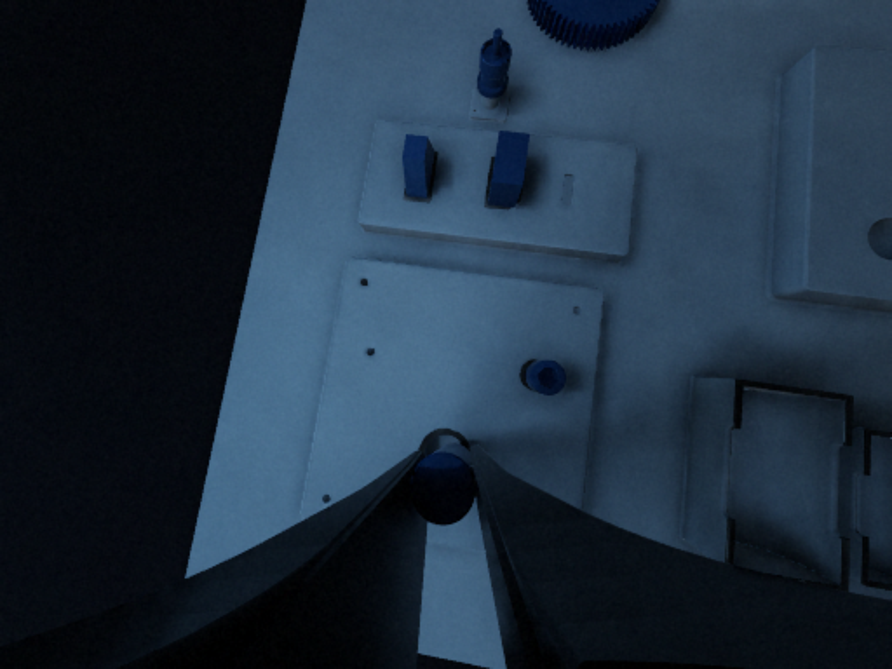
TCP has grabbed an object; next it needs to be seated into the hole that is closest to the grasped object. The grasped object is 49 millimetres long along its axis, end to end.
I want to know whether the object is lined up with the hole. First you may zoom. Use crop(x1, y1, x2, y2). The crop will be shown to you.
crop(360, 410, 600, 650)
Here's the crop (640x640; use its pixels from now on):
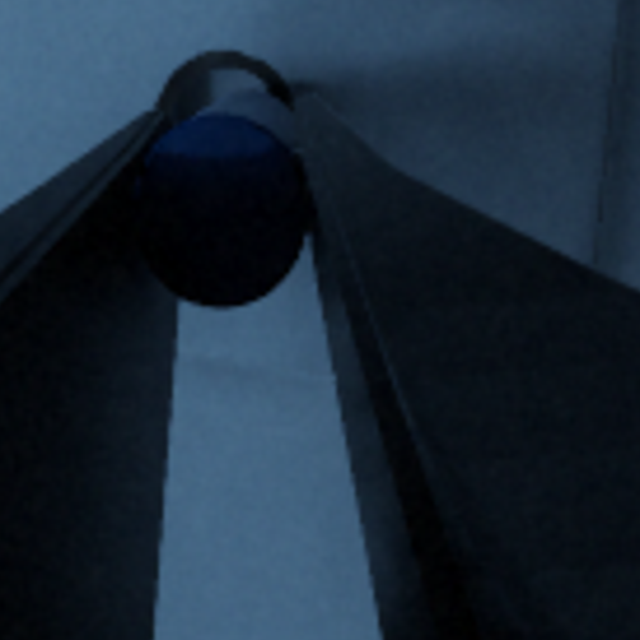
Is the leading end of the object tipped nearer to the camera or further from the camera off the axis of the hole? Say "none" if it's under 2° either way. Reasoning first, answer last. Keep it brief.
If it were straight, the object would be seen about 18° from end-on
It's seen about 7° from end-on
Its back end leans 18 - 7 = 11° nearer to the camera, so its leading end points further from the camera
Final answer: further
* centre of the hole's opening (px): (226, 126)
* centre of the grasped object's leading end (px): (249, 146)
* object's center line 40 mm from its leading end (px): (227, 191)
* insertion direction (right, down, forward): [0.05, 0.10, 0.99]
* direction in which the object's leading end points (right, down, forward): [0.08, 0.30, 0.95]
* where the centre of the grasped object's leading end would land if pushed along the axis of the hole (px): (250, 141)
